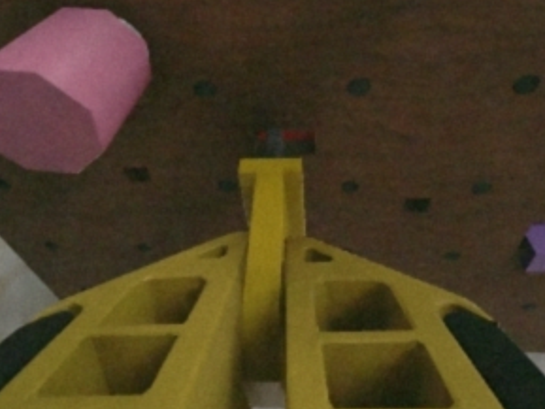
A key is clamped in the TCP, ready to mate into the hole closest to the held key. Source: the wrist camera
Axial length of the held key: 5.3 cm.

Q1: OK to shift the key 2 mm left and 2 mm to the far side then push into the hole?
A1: Not yet. That move goes the wrong way. Swing the key's rear end 2° to the far side, pivoting on its leading end. Shift the key 2 mm right and 2 mm to the far side. Then push it straight in.

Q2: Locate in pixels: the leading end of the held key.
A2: (276, 149)

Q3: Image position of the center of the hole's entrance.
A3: (284, 142)

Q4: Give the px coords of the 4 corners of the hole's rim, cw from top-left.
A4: (252, 131), (315, 131), (315, 153), (255, 153)

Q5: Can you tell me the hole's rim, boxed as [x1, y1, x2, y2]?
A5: [252, 131, 315, 153]

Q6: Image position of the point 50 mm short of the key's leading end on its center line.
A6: (265, 373)

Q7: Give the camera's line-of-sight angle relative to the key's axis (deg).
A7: 45°

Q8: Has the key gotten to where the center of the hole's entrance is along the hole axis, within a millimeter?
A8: no

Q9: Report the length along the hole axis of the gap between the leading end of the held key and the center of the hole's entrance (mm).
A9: 4 mm

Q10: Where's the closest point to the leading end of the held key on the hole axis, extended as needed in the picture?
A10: (284, 153)

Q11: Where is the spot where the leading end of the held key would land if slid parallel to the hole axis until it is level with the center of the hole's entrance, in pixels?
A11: (277, 138)
